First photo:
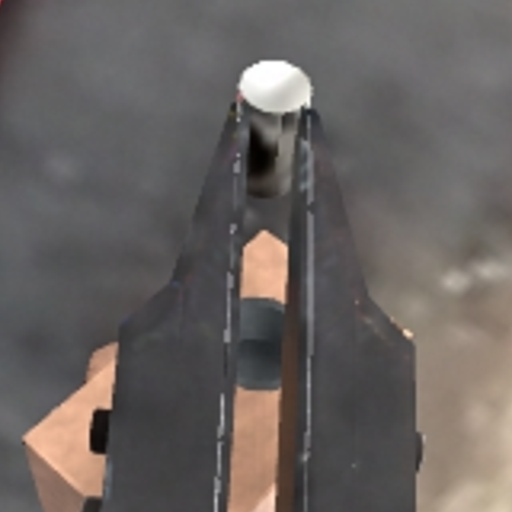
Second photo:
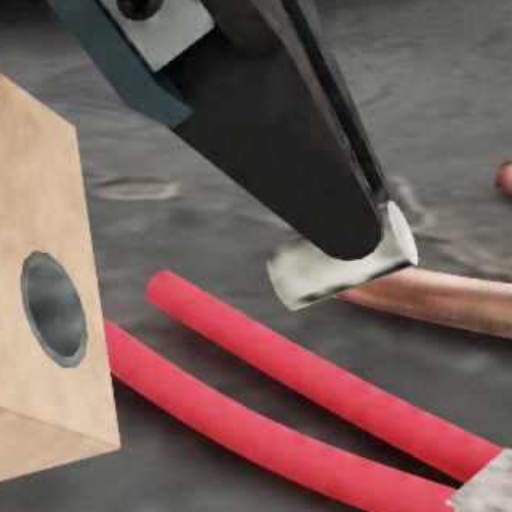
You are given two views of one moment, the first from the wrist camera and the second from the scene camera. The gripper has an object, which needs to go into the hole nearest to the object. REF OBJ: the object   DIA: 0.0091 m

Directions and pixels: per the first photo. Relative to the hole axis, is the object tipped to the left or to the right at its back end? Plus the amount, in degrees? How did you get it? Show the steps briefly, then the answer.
Leading end at (264, 173)
10 mm back along its center line: (270, 126)
If it were straight, that would be at (269, 122)
The difference has a component of 1.1 px to the right
At about 7.55 px/mm, that's 1.1 / 7.55 = 0.1 mm
Its back end leans asin(0.1 / 10) = 1° that way, so its leading end points to the left
Answer: right, 1°
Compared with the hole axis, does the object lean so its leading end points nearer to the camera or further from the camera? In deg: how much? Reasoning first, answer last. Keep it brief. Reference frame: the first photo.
Leading end at (264, 173)
10 mm back along its center line: (270, 126)
If it were straight, that would be at (269, 122)
The difference has a component of 3.4 px nearer to the camera
At about 5.31 px/mm, that's 3.4 / 5.31 = 0.6 mm
Its back end leans asin(0.6 / 10) = 3° that way, so its leading end points further from the camera
Answer: further, 3°
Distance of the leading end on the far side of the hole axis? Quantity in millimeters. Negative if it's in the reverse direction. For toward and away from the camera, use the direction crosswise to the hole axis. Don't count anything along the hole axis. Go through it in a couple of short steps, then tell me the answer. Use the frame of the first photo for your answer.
The first photo: leading end at (264, 173), hole at (259, 342)
The second photo: leading end at (282, 279), hole at (55, 309)
Let g be the gap along the axis, d the offset away from the first photo's camera, and s the offset to the right in the first photo
s ≈ -2.5 mm
In the first photo it looks 23.5 mm out along the axis: 0.54 g + 0.84 d + 0.01 s = 23.5
In the second photo it looks 31.1 mm out along the axis: 0.89 g + 0.09 d - 0.45 s = 31.1
Solving: g = 33.0 mm, d = 6.8 mm
Answer: 6.8
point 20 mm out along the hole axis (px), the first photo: (269, 269)
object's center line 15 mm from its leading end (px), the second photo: (384, 240)
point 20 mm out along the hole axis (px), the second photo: (174, 268)
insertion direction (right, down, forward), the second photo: [-0.84, 0.30, 0.45]
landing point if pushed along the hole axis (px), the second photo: (79, 345)
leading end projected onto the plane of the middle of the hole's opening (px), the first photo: (249, 306)
